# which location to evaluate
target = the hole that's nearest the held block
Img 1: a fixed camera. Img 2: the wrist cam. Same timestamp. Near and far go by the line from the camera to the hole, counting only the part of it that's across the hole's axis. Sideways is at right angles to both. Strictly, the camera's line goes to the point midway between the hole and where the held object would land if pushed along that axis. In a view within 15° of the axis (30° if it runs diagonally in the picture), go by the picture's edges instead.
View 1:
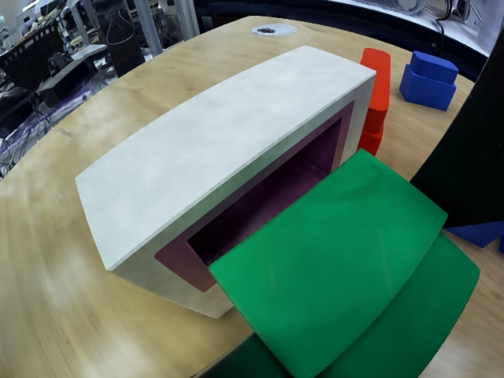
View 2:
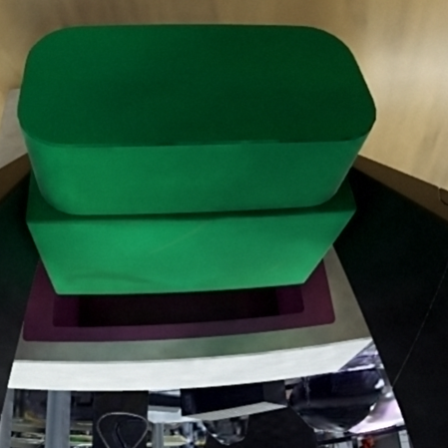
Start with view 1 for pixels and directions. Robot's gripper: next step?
Swing the held block's rear end 4° toward the top of the picture and 4° away from the viewer, pivoting on its leading end. Shift the held block 2.7 mm toward the top of the picture and 2.7 mm toward the viewer. Then slide it straight in.

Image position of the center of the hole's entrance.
[279, 199]

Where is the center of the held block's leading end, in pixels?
[296, 224]

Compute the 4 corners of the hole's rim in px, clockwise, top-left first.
[184, 242], [342, 116], [329, 176], [216, 278]

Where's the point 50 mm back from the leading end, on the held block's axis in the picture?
[403, 328]

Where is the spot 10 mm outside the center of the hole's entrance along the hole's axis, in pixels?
[301, 217]

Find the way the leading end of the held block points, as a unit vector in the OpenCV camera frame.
[-0.60, -0.59, 0.54]

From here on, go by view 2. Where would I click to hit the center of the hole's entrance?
[175, 264]

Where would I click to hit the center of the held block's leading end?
[179, 236]

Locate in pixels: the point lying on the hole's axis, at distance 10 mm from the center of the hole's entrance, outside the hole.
[174, 247]

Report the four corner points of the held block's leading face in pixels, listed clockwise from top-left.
[62, 188], [284, 181], [305, 283], [55, 294]

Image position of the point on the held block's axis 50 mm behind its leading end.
[196, 108]

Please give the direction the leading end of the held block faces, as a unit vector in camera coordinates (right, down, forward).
[-0.01, 0.63, 0.78]

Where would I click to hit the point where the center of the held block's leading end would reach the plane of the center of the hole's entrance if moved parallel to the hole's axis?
[179, 252]

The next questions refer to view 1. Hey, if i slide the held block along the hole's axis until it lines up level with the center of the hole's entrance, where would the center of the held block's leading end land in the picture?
[277, 207]

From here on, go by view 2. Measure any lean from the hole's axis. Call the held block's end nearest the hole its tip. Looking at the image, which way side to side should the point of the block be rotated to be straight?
Right

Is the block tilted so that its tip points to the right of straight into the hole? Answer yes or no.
no
